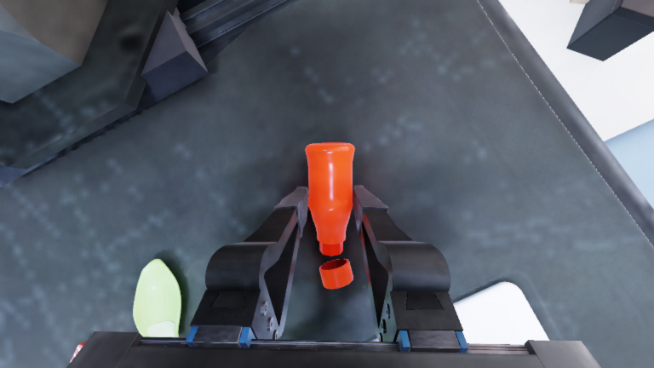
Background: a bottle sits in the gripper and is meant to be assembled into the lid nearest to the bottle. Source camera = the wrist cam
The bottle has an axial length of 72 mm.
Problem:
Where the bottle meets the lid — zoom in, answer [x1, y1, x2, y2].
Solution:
[280, 200, 410, 330]
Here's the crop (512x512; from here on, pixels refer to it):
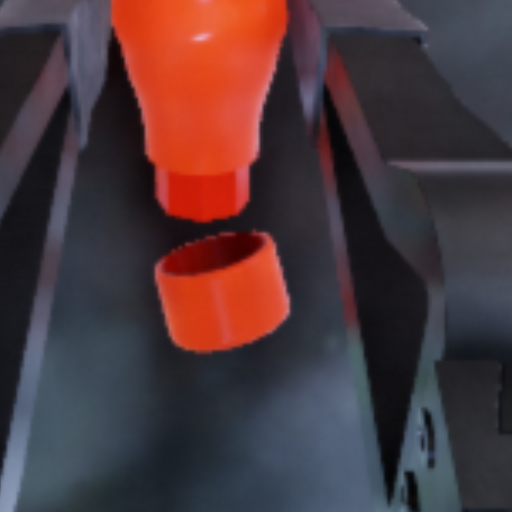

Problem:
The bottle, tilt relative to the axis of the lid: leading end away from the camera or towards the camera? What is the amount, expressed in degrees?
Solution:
15 degrees away

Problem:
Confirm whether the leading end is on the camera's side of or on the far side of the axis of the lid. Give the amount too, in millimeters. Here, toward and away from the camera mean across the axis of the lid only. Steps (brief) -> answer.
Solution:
Leading end at [203, 198], lid at [213, 253]
Gap along the axis ≈ 7.8 mm
Pushed straight in, it lands at [214, 242]
Its miss has a component of 10.2 px away from the camera
Scale that way ≈ 1.79 px/mm
Offset = 10.2 / 1.79 = 5.7 mm
=> 5.7 mm to the far side

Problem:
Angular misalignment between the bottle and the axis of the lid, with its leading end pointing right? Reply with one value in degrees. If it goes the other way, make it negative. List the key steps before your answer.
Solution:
Leading end at [203, 198]
30 mm back along its center line: [200, 32]
If it were straight, that would be at [159, 29]
The difference has a component of 38.1 px right
At about 5.93 px/mm, that's 38.1 / 5.93 = 6.4 mm
Its tail end leans asin(6.4 / 30) = 12° that way, so its leading end points left
=> -12
